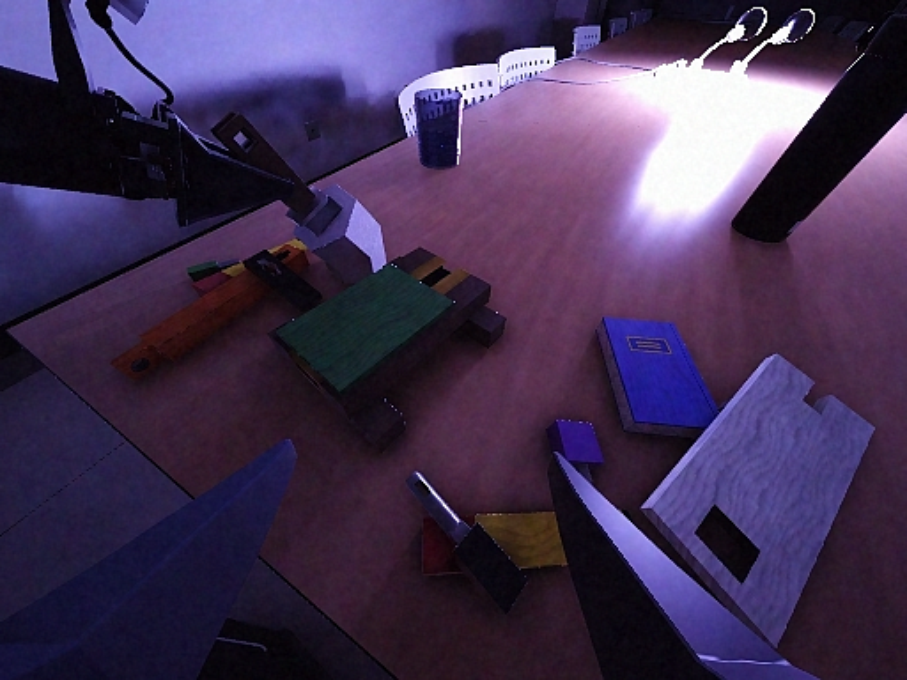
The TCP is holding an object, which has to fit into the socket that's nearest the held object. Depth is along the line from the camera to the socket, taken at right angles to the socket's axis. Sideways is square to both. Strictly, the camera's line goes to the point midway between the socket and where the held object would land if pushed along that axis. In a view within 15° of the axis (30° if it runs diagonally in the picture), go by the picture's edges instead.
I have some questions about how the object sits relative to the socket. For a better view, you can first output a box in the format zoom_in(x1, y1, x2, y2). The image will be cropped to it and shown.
zoom_in(160, 100, 380, 320)
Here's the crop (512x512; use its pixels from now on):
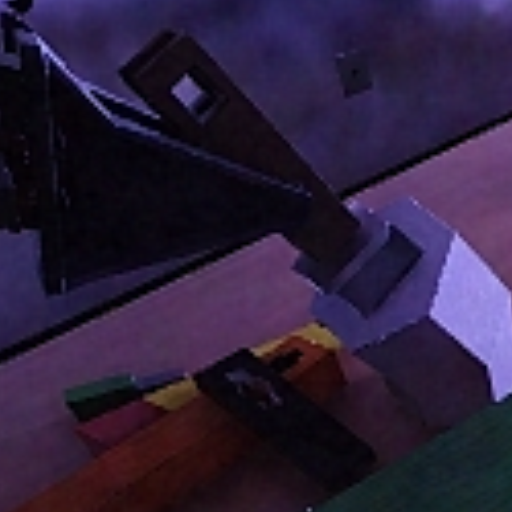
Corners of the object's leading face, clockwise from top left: (365, 218), (394, 232), (330, 298), (304, 281)
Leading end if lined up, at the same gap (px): (357, 252)

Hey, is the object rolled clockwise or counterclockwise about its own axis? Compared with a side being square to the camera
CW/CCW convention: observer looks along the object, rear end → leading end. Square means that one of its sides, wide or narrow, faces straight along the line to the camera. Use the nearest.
Counterclockwise
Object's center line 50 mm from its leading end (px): (237, 142)
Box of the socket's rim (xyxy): [333, 223, 426, 322]

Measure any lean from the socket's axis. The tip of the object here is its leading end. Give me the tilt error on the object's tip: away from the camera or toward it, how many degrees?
Toward the camera, 11°

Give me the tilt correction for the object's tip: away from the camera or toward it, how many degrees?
Away from the camera, 11°
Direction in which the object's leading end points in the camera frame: [0.37, 0.43, 0.82]

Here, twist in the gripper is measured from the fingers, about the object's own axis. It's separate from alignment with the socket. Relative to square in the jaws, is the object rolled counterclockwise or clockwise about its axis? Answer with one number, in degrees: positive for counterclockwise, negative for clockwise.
+5

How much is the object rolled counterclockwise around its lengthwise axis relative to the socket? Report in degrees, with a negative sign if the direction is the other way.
+5
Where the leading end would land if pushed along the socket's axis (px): (370, 276)
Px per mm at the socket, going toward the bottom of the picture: 2.4
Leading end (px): (348, 257)

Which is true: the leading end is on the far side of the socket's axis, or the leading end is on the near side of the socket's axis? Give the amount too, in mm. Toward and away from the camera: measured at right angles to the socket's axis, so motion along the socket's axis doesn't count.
Unclear from this view: probably between 1.0 mm to the near side and 10.0 mm to the far side. I'd look again from closer, or from another side.
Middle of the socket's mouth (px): (379, 271)

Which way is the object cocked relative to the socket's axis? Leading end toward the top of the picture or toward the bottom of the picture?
Down

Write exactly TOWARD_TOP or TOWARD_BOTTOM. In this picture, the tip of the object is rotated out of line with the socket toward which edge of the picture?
TOWARD_BOTTOM
